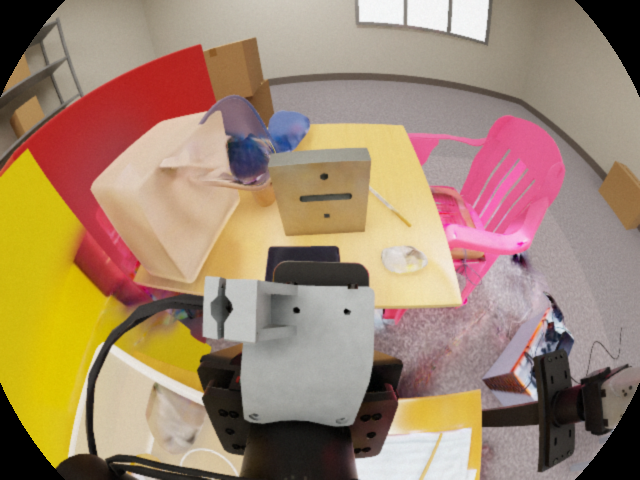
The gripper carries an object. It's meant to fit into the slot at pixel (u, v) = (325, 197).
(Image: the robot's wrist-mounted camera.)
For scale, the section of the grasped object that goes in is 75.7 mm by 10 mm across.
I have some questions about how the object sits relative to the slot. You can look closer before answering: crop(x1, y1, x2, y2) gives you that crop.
crop(230, 130, 400, 300)
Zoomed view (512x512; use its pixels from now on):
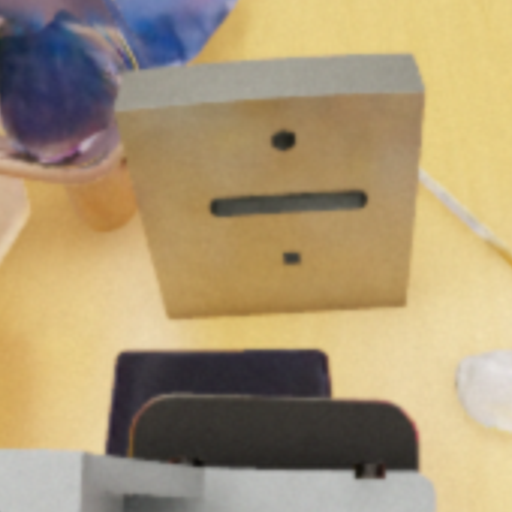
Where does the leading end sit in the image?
(221,353)
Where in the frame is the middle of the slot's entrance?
(288,203)
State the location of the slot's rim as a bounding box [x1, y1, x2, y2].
[209, 190, 367, 217]
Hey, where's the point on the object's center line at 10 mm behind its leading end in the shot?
(221,376)
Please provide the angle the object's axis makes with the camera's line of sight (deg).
52.4
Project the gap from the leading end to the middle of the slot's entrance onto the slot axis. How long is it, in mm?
116 mm
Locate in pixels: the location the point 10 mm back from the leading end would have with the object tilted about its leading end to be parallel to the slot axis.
(220,376)
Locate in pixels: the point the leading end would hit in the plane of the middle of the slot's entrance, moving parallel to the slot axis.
(231,156)
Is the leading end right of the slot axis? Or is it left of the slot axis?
left
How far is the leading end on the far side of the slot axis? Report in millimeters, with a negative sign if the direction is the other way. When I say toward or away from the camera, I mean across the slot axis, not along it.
-29
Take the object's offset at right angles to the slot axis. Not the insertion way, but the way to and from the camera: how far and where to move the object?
29 mm farther from the camera
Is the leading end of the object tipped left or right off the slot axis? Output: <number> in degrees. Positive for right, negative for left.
-1.2
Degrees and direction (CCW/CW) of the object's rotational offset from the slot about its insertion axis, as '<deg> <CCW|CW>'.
5.5 CW
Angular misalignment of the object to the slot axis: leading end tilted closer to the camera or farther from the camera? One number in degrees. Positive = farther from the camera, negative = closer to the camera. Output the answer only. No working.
0.1
